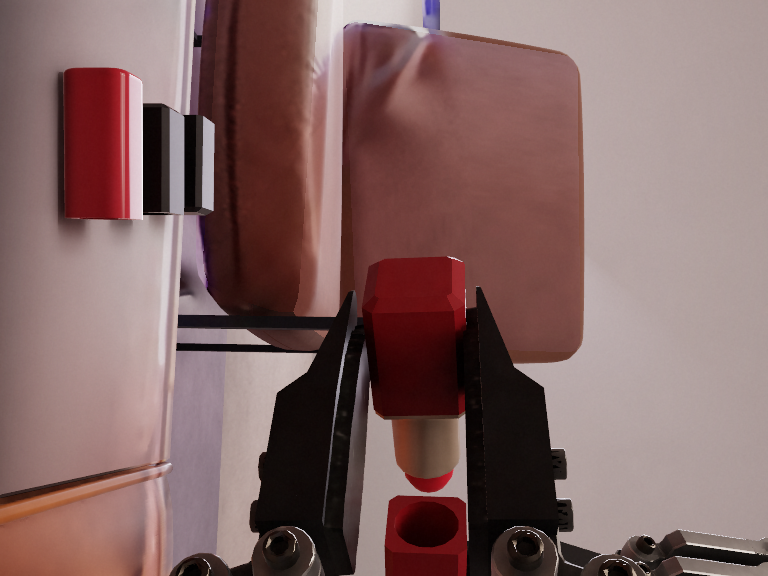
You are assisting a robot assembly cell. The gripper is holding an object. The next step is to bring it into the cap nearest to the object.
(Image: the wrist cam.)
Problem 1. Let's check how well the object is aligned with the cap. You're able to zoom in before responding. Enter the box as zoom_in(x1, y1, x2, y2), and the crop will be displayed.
zoom_in(300, 266, 610, 576)
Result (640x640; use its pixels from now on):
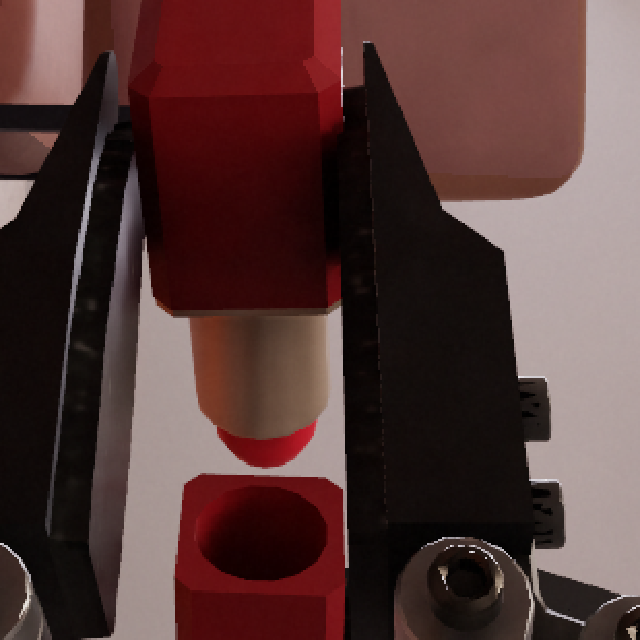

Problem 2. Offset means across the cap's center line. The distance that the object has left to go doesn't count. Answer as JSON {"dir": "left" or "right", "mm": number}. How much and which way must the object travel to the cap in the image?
{"dir": "left", "mm": 0.8}

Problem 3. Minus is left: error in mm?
0.8 mm
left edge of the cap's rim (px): (194, 530)
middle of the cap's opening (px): (261, 531)
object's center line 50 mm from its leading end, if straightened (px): (269, 75)

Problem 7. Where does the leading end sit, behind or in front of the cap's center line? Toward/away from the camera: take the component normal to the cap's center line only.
in front

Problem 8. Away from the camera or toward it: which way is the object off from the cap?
toward
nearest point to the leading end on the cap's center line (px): (261, 424)
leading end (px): (268, 448)
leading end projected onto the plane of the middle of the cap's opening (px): (267, 557)

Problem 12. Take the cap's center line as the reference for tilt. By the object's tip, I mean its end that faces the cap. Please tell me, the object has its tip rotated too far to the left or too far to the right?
Too far to the right.

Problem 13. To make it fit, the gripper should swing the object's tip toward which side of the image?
Left

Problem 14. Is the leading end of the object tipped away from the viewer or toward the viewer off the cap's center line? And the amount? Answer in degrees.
away, 5°

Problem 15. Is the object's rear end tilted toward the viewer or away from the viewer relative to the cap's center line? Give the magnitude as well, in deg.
toward, 5°
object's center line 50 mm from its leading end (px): (241, 98)
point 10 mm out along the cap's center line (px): (261, 470)
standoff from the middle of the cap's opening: 17.1 mm
